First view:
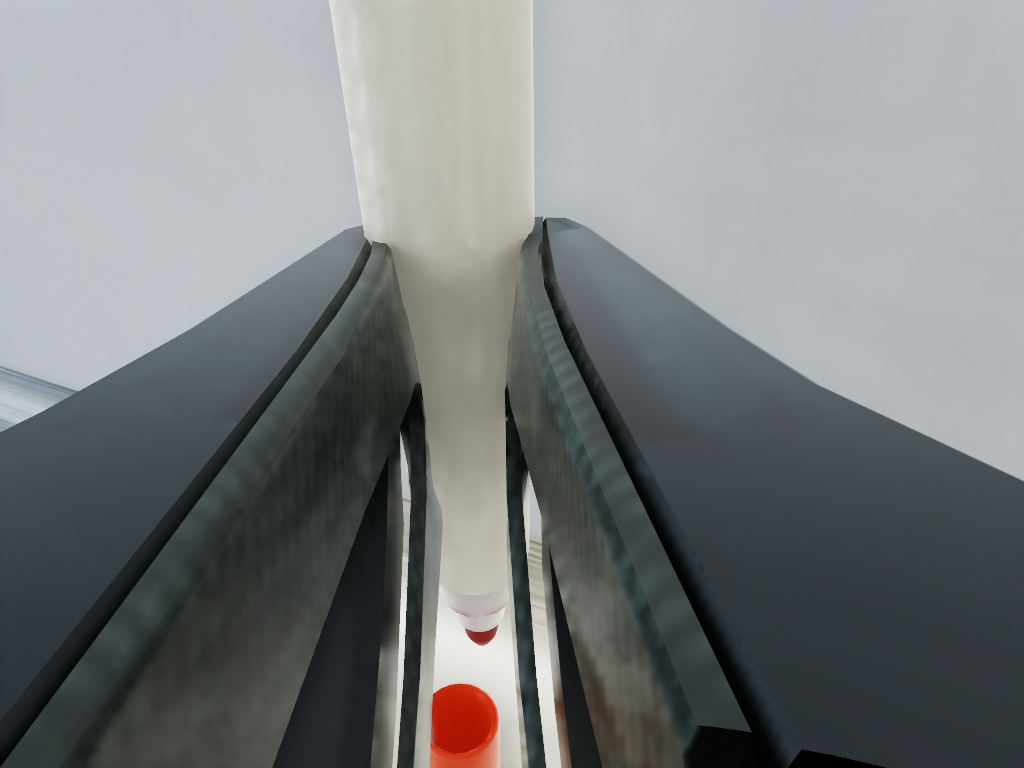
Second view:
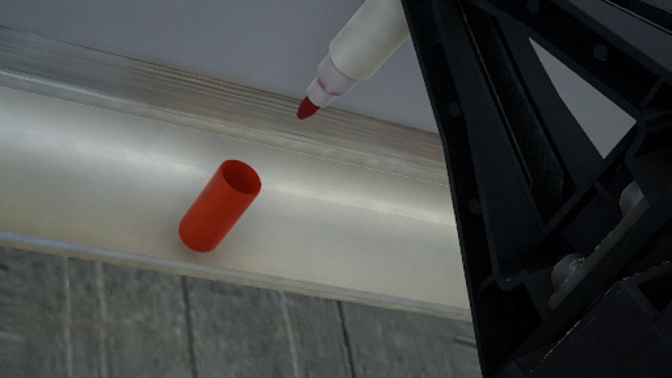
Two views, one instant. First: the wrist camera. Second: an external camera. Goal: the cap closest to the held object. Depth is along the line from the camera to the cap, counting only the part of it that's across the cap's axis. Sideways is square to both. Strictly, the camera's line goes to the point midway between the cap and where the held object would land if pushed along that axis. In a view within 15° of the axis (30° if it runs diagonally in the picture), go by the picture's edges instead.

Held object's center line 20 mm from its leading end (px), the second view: [349, 60]
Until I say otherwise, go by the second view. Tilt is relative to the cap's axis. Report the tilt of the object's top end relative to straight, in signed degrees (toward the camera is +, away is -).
+2°
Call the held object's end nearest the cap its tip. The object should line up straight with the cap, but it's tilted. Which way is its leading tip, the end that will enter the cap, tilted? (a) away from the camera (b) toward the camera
a
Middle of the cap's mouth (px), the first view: [458, 719]
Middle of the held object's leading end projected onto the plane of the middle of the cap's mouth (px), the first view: [487, 719]
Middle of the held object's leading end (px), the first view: [482, 639]
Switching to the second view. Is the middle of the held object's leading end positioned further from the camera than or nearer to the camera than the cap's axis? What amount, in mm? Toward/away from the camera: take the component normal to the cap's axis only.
3.2 mm further
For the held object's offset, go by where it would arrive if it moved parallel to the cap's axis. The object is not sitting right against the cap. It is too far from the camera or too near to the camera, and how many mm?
Too far from the camera, by 3.2 mm.
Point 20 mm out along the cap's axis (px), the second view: [284, 121]
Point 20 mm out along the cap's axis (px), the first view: [450, 642]
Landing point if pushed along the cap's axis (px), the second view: [253, 175]
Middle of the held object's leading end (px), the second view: [299, 117]
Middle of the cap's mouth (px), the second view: [241, 177]
